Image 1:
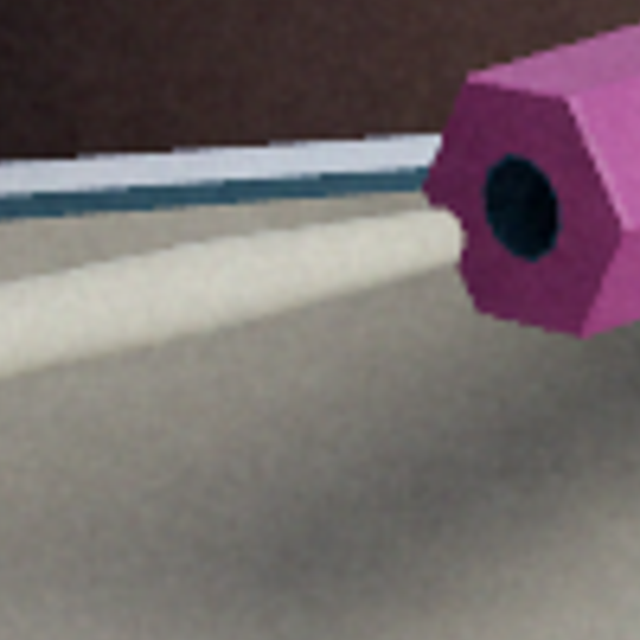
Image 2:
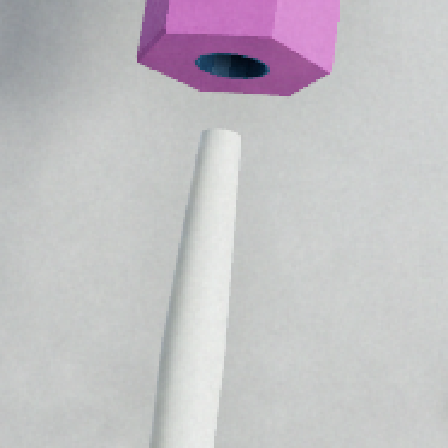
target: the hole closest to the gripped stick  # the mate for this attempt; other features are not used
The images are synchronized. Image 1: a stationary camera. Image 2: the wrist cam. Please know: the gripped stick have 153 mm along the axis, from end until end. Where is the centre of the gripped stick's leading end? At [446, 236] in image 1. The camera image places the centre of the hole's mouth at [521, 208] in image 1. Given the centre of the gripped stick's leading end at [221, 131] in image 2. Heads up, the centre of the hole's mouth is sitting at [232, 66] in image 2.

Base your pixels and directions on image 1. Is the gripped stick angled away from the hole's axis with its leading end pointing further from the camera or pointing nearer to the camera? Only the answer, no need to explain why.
further

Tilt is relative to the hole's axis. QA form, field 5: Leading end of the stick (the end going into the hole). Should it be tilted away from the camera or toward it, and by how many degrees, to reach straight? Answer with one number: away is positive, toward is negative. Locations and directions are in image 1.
-2°

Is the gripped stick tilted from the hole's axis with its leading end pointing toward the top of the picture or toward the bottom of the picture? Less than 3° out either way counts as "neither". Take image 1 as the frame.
down
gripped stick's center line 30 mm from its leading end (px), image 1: [28, 327]
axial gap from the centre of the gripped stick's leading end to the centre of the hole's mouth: 5.6 mm
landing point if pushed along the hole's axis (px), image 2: [230, 67]
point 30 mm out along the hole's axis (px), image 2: [186, 431]
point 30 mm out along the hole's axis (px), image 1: [113, 342]

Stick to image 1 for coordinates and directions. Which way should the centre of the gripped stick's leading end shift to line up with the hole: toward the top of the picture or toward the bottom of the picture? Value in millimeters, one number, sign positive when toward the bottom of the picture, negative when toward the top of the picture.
-0.2
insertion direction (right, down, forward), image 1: [0.64, -0.22, 0.73]
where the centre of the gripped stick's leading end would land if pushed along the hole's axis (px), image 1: [519, 213]
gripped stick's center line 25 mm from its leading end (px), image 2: [182, 438]

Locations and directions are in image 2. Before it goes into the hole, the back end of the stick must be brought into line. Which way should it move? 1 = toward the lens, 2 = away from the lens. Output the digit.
2

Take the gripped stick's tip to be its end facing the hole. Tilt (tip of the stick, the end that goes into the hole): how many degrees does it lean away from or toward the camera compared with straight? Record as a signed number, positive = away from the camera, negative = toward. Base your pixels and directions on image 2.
5°
